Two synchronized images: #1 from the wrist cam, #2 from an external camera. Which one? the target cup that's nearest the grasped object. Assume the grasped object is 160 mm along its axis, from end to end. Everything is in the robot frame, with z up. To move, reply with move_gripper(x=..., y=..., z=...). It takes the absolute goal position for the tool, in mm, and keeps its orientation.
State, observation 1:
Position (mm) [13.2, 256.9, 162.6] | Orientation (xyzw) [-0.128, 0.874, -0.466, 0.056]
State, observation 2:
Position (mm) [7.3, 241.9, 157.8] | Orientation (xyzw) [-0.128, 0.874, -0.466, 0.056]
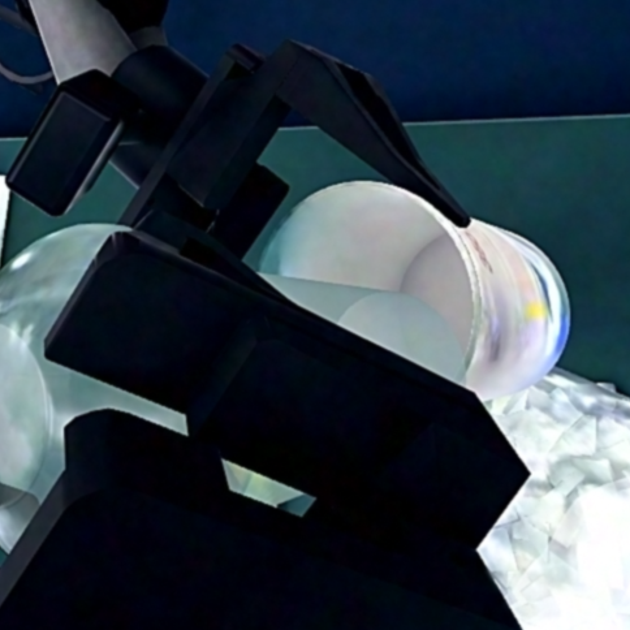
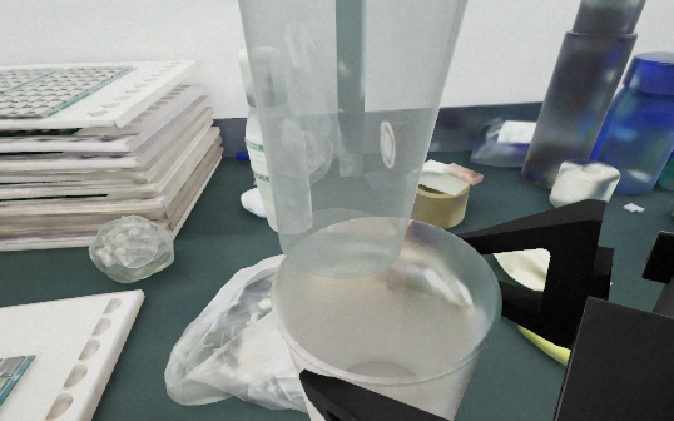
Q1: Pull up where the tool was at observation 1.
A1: [13.2, 256.9, 162.6]
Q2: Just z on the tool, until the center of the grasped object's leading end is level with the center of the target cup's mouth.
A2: move_gripper(x=7.3, y=241.9, z=153.5)
